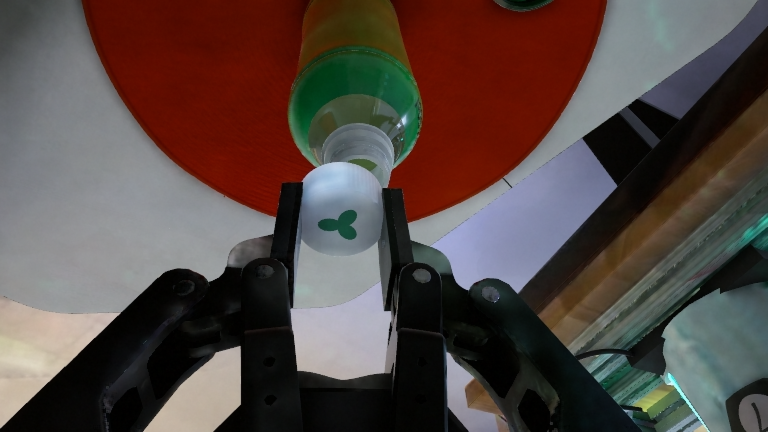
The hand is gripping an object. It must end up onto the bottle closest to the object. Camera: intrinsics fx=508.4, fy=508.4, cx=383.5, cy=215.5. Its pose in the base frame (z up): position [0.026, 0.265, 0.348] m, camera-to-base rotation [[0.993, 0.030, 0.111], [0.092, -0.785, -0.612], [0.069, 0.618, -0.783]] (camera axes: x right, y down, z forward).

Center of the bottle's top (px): (359, 180)
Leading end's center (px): (340, 196)
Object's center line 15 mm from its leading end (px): (340, 222)
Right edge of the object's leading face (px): (382, 195)
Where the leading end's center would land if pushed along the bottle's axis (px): (340, 154)
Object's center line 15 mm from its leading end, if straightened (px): (340, 223)
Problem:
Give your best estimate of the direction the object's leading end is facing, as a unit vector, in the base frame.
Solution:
[0.00, -0.01, -1.00]
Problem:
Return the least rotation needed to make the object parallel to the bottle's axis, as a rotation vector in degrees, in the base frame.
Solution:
[0, 0, 0]
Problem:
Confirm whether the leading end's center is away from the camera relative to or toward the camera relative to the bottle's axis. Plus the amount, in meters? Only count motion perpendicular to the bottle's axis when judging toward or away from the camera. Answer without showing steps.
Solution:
Toward, 0.0125 m
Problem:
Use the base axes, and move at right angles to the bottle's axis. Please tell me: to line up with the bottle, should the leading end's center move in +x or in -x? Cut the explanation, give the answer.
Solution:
+x
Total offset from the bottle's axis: 0.0146 m
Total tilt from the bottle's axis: 0°
